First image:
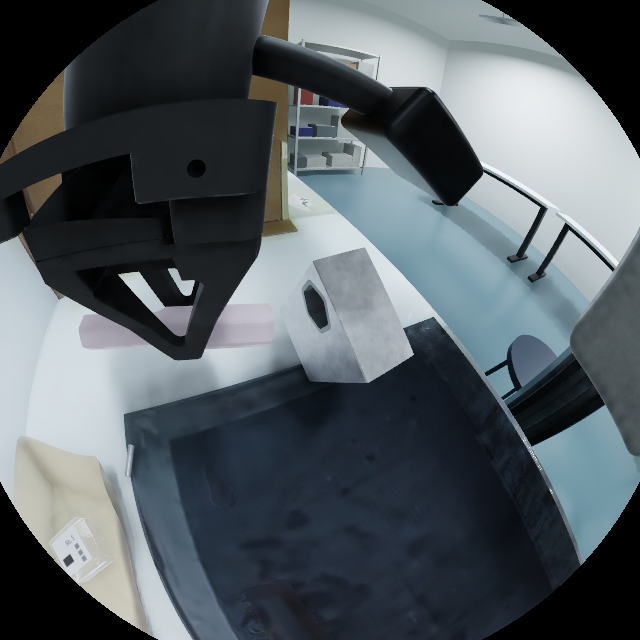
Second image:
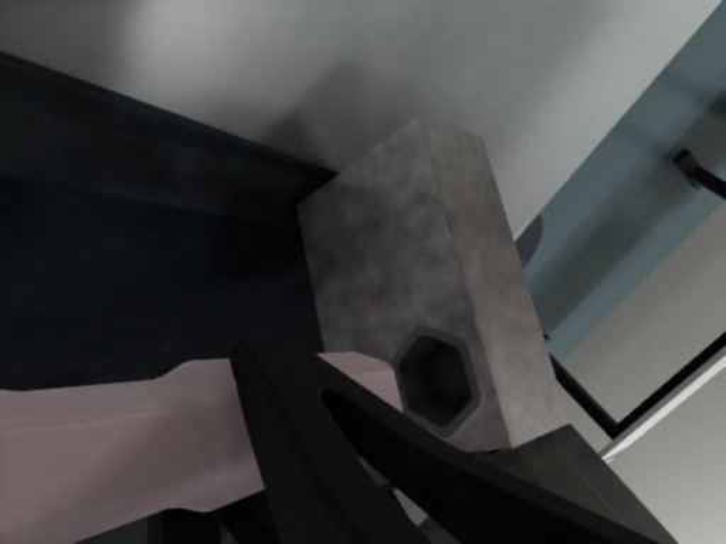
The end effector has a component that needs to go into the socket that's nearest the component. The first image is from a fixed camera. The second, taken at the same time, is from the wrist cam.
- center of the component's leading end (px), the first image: [271, 324]
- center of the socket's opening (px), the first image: [315, 307]
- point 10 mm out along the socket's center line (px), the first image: [299, 313]
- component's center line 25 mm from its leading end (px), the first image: [222, 327]
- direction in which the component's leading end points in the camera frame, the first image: [0.94, -0.04, 0.35]
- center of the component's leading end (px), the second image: [364, 396]
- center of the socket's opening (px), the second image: [432, 379]
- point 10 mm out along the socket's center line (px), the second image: [409, 384]
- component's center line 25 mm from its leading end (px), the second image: [305, 410]
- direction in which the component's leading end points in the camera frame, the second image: [0.48, 0.11, 0.87]
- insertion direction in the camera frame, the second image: [0.73, 0.01, 0.69]
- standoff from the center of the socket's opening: 26.4 mm
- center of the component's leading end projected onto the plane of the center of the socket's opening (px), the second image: [431, 382]
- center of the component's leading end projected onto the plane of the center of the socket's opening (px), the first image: [315, 307]

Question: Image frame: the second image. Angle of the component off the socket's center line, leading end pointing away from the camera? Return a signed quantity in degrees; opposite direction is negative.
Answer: 18

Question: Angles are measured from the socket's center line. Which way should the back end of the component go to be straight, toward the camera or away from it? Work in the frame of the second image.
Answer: Away from the camera, by 18°.

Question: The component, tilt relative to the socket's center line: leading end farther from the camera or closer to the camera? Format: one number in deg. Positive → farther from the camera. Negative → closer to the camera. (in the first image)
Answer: -2

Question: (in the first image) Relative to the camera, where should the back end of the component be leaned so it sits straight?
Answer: Toward the camera
